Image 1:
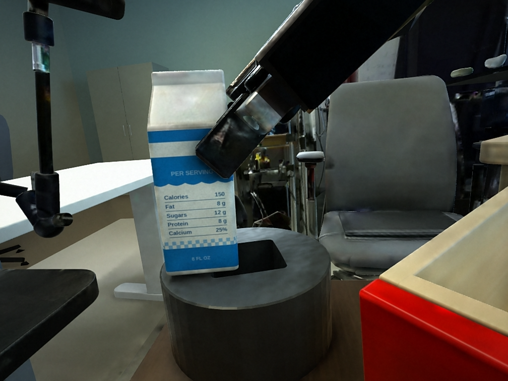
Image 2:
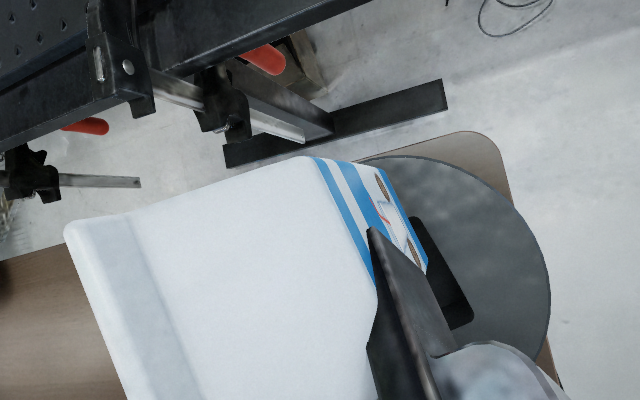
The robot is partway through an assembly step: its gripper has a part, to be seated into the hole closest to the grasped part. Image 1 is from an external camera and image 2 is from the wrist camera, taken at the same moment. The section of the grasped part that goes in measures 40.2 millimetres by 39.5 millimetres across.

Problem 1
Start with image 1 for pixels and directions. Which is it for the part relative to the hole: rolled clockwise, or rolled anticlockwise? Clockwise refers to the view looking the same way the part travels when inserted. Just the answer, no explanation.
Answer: Clockwise
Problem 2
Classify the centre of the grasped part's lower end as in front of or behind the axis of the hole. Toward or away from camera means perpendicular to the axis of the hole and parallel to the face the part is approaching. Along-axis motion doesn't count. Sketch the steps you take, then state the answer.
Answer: Image 1: leading end at [205, 258], hole at [245, 256]
Image 2: leading end at [361, 234], hole at [395, 288]
Let g be the gap along the axis, d the offset away from image 1's camera, and s the offset to the right in image 1
s ≈ -24.2 mm
In image 1 it looks 1.2 mm out along the axis: 0.9 g + 0.43 d + 0.03 s = 1.2
In image 2 it looks -10.9 mm out along the axis: 0.31 g - 0.79 d + 0.52 s = -10.9
Solving: g = 2.7 mm, d = -1.1 mm
Answer: In front
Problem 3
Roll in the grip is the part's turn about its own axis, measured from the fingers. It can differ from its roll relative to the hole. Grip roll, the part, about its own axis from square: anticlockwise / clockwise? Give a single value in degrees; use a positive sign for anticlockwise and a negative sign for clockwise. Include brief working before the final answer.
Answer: Across its leading end, its midline runs from [172, 260] to [237, 255]
Square in the fingers, that would run from [172, 263] to [237, 253]
So it's rolled about 8° clockwise
Answer: -8
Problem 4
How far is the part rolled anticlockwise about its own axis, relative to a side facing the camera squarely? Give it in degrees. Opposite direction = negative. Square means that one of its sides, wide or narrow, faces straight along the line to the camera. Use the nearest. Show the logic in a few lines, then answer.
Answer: Across its leading end, its midline runs from [172, 260] to [237, 255]
Square to the camera, that would run from [172, 262] to [237, 253]
So it's rolled about 7° clockwise
Answer: -7
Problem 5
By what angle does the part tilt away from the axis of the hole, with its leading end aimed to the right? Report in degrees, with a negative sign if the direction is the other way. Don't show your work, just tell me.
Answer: -1
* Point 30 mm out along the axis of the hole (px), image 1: [241, 209]
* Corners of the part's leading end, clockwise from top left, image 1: [178, 247], [237, 242], [238, 270], [165, 277]
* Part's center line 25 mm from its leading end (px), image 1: [201, 218]
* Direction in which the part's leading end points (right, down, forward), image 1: [0.05, 0.97, 0.22]
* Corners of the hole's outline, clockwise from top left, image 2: [323, 261], [417, 212], [479, 320], [375, 361]
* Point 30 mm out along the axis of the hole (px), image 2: [380, 315]
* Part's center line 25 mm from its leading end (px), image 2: [342, 246]
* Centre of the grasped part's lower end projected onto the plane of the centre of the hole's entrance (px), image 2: [362, 233]
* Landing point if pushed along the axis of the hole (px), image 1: [206, 262]
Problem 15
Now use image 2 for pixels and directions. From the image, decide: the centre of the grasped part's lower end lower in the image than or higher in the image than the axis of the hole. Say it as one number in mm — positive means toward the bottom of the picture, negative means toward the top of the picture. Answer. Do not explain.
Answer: -20.5
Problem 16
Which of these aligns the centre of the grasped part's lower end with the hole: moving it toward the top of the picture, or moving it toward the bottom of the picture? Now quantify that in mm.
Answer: 20.5 mm down
